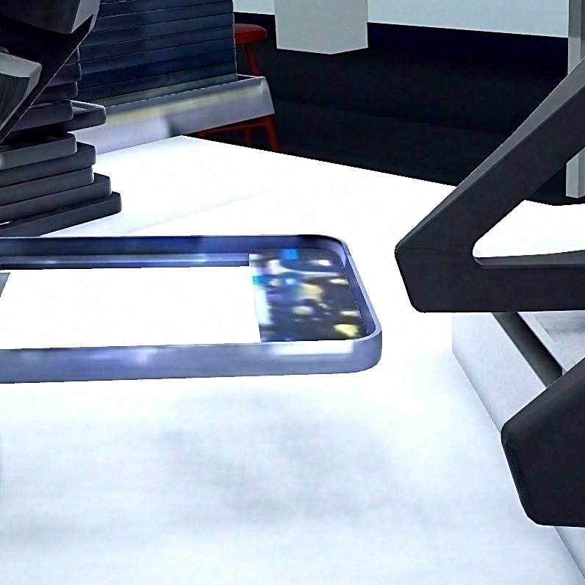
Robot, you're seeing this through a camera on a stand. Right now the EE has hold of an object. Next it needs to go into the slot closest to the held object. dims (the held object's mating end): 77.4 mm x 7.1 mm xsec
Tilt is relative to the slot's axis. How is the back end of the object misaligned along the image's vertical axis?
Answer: Tilted up
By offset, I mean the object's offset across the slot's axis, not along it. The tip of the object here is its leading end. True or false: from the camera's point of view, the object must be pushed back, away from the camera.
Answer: False
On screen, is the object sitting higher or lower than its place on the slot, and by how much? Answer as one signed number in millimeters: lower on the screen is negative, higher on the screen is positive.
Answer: +8.7 mm
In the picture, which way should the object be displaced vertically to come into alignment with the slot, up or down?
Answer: Down
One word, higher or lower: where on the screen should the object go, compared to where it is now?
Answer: lower
